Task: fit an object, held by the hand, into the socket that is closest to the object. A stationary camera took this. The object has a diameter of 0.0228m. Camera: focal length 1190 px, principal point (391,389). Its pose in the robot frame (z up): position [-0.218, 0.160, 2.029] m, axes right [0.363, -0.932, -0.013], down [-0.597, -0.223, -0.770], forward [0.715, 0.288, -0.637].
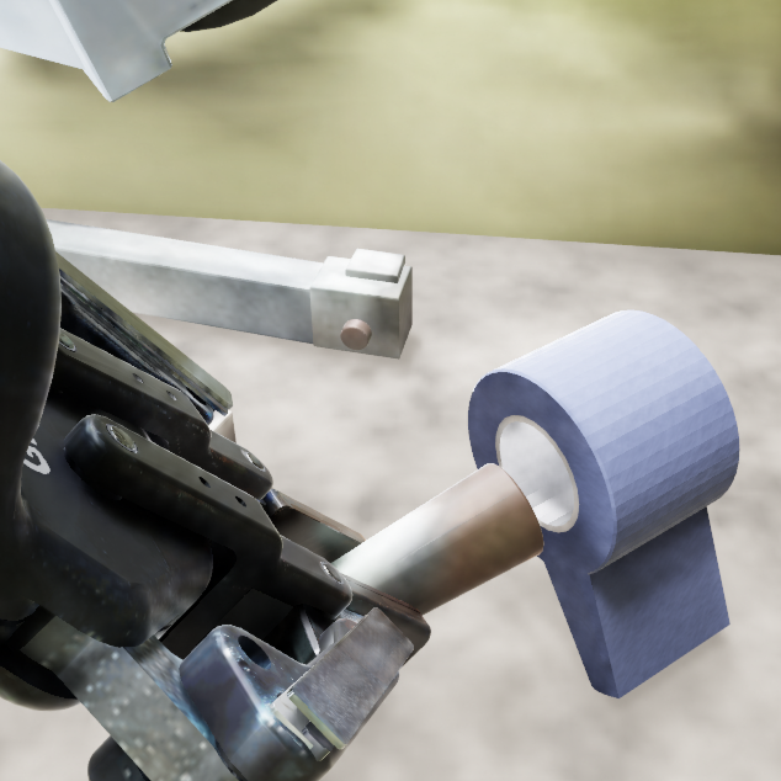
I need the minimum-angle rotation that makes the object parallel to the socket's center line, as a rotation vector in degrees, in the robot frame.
[6, 9, 5]

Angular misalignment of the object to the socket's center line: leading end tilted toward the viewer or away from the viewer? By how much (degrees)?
12° toward

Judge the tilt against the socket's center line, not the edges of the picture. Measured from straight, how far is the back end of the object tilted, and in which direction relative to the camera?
12°, away from the camera

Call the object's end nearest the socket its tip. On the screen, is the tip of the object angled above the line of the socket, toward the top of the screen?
Yes

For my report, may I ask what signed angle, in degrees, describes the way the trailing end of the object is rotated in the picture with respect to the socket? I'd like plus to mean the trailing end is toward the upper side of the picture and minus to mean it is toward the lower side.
-2°

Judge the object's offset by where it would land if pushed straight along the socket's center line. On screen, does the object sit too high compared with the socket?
No

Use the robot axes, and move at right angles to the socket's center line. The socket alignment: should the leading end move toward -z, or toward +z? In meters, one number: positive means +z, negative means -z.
0.0031

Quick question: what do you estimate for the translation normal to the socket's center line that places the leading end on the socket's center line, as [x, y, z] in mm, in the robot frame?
[1.7, 2.6, 3.1]

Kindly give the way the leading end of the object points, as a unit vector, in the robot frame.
[0.76, -0.62, 0.18]
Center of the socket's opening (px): (535,474)
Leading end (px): (515,507)
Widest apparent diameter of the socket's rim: 115 px
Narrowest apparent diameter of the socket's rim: 58 px
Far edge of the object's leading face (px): (501,514)
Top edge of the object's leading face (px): (488,462)
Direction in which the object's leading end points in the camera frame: [0.85, -0.46, 0.25]
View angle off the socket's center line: 60°
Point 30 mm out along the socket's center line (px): (428,531)
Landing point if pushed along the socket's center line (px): (544,492)
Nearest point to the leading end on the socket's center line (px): (506,489)
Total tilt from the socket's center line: 12°
